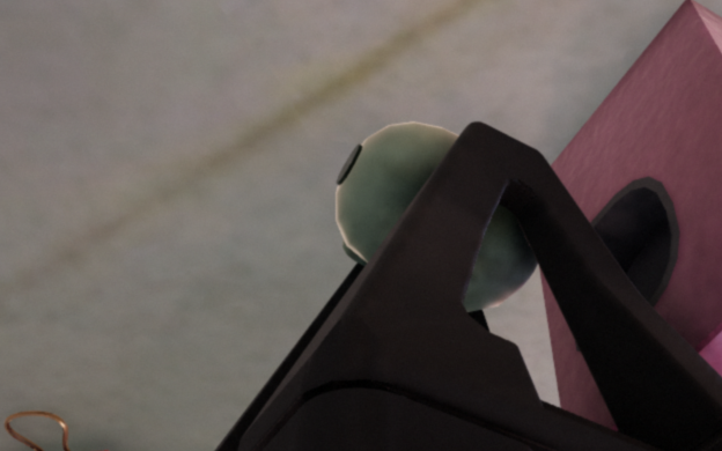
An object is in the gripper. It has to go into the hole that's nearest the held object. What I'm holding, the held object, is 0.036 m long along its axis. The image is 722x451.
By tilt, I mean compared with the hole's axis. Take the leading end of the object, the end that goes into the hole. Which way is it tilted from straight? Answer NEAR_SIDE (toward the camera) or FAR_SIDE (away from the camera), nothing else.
NEAR_SIDE
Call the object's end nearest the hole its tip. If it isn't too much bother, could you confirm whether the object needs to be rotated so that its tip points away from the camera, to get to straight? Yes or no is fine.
Yes
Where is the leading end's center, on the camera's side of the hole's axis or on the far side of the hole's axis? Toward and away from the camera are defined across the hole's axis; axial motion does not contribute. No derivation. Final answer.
far side
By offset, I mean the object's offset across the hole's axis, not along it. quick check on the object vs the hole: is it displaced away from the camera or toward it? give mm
away from the camera, 1 mm
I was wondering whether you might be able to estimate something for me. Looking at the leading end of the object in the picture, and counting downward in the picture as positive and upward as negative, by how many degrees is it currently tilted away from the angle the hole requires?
+4°
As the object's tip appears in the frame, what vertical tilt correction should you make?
Tip tilted up
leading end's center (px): [529, 266]
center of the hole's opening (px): [617, 263]
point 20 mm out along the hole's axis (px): [523, 218]
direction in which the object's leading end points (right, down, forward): [0.85, 0.51, 0.16]
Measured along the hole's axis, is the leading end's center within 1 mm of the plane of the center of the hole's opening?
no
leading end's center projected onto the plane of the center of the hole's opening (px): [599, 298]
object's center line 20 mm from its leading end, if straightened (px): [429, 220]
